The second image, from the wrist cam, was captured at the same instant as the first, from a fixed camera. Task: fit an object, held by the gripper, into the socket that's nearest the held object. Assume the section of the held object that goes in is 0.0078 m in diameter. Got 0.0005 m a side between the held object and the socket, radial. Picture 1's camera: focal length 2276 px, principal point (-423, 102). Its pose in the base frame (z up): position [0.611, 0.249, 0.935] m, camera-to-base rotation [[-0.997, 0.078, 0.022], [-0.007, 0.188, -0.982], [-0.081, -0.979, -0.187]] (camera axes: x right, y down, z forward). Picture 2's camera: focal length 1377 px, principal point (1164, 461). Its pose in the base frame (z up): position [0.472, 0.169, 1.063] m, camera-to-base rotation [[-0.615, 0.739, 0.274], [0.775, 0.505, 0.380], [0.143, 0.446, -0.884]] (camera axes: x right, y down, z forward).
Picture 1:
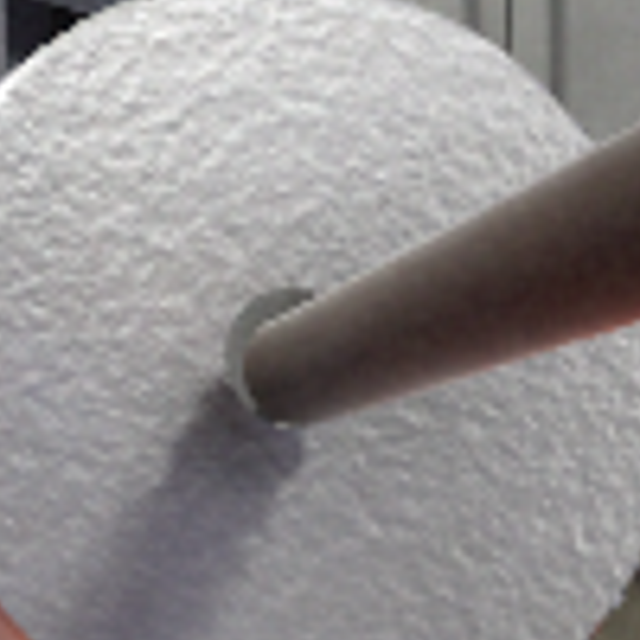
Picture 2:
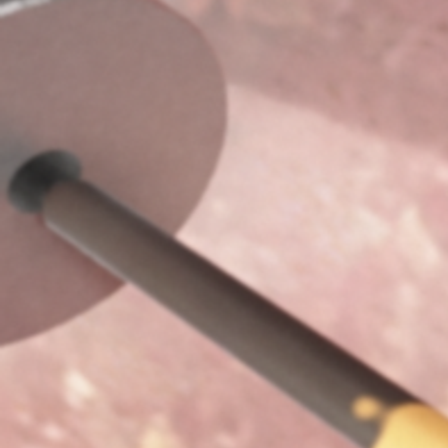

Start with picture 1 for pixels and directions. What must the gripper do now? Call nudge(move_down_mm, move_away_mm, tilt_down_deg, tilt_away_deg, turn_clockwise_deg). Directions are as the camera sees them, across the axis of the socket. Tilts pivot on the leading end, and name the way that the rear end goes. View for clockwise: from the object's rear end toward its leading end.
nudge(-1.1, 1.4, 6, -4, 0)
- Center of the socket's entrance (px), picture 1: (294, 357)
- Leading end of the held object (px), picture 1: (284, 378)
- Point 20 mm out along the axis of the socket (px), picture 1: (429, 331)
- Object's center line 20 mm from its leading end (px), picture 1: (432, 314)
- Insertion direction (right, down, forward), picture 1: [-0.05, 0.18, 0.98]
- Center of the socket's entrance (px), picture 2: (45, 181)
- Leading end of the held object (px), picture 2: (60, 196)
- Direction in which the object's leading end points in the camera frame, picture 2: [-0.83, -0.54, 0.10]
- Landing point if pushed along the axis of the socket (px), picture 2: (51, 190)
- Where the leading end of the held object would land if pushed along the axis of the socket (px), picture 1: (277, 379)
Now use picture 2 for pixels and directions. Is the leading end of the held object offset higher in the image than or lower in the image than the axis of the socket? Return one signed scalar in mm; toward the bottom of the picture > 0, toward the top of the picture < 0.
0.4
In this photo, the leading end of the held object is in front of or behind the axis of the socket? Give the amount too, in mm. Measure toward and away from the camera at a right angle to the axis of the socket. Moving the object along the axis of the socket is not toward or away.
1.7 mm behind
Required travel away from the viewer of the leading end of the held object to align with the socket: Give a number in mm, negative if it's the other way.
-1.7
